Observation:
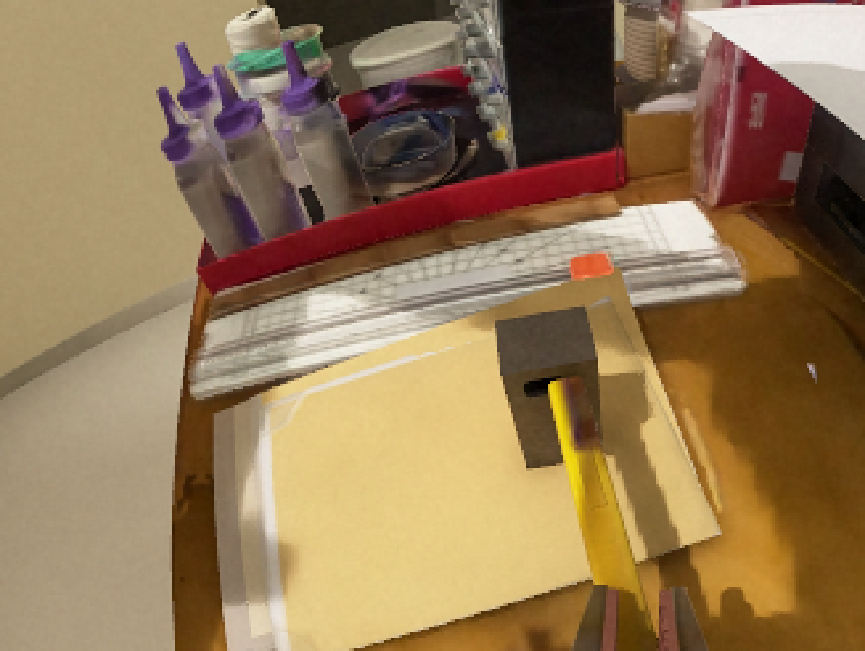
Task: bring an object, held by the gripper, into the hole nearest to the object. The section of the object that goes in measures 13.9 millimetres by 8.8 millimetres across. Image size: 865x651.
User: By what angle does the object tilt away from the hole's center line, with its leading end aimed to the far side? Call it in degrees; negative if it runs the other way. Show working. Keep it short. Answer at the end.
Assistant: If it were straight, the object would be seen about 53° from end-on
It's seen about 47° from end-on
Its back end leans 53 - 47 = 6° to the near side, so its leading end points to the far side
Answer: 6
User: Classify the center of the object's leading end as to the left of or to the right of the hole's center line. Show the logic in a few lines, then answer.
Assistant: Leading end at (564, 383), hole at (543, 387)
Gap along the axis ≈ 1.2 mm
Pushed straight in, it lands at (564, 380)
Its miss has a component of 21.3 px right
Scale that way ≈ 2.59 px/mm
Offset = 21.3 / 2.59 = 8.2 mm
Answer: right
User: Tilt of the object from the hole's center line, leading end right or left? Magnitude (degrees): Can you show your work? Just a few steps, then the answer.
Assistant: Leading end at (564, 383)
50 mm back along its center line: (592, 489)
If it were straight, that would be at (587, 499)
The difference has a component of 6.5 px right
At about 2.97 px/mm, that's 6.5 / 2.97 = 2.2 mm
Its back end leans asin(2.2 / 50) = 3° that way, so its leading end points left
Answer: left, 3°
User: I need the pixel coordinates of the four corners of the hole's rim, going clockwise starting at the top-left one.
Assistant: (521, 382), (562, 375), (565, 391), (525, 398)
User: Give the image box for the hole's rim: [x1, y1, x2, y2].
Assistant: [521, 375, 565, 398]
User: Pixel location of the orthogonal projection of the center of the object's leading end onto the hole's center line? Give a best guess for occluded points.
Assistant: (544, 389)
